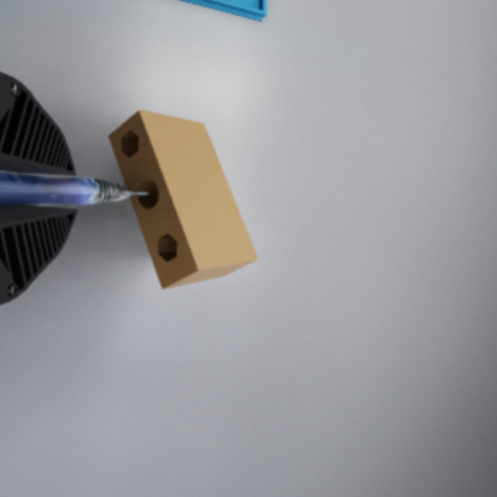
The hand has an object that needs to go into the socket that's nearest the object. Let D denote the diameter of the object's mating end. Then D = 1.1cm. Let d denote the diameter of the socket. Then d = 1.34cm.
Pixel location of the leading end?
(148, 193)
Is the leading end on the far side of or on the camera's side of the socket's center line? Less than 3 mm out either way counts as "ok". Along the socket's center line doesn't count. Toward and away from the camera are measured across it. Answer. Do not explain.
ok
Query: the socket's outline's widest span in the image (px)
29
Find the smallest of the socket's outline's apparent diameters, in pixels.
21
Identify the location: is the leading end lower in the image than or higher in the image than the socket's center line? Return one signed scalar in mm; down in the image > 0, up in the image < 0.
-1
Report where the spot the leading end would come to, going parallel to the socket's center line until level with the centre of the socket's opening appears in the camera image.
(151, 193)
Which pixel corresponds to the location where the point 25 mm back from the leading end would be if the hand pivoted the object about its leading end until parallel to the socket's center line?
(104, 192)
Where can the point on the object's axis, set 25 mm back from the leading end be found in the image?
(100, 191)
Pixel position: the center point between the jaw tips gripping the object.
(40, 190)
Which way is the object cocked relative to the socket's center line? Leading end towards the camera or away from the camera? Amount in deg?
7° towards
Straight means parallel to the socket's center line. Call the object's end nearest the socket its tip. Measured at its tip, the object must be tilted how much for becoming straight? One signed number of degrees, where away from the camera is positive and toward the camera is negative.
+7°
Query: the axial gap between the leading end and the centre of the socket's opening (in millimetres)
2
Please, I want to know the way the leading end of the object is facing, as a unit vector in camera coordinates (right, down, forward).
[0.65, -0.02, 0.76]
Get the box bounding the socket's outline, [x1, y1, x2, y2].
[137, 180, 158, 208]
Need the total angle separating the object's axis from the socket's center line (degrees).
7
